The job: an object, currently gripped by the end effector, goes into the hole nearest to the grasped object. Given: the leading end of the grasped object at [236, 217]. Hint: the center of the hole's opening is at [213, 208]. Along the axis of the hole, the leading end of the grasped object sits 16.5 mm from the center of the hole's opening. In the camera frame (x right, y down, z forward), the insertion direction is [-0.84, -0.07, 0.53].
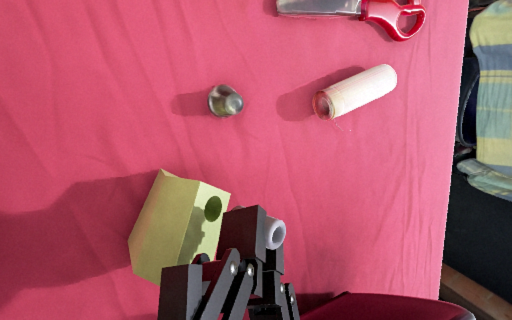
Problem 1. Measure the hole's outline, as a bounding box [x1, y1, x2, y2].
[204, 195, 221, 222]
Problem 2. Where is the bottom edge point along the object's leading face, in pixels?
[231, 230]
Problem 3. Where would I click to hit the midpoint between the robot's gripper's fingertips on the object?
[254, 219]
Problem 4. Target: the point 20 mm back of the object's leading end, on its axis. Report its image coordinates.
[268, 231]
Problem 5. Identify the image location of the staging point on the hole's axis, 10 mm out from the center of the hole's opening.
[228, 212]
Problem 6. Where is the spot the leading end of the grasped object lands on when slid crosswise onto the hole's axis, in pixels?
[239, 214]
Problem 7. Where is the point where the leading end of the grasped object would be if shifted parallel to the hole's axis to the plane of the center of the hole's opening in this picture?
[209, 211]
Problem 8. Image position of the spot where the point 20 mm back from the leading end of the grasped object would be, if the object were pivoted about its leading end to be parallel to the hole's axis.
[273, 226]
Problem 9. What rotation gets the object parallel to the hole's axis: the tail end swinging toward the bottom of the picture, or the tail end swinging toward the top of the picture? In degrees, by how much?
Up, 7°
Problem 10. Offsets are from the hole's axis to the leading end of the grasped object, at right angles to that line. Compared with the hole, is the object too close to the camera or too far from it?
Too close
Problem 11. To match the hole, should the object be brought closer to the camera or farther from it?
Farther
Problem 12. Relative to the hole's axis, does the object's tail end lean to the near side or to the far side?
Near side
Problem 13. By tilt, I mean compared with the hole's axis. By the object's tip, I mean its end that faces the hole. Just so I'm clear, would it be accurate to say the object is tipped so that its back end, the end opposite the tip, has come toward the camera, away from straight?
Yes
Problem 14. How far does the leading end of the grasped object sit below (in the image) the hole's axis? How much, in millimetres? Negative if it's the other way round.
2
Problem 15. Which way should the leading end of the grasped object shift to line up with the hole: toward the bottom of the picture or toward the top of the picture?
Up
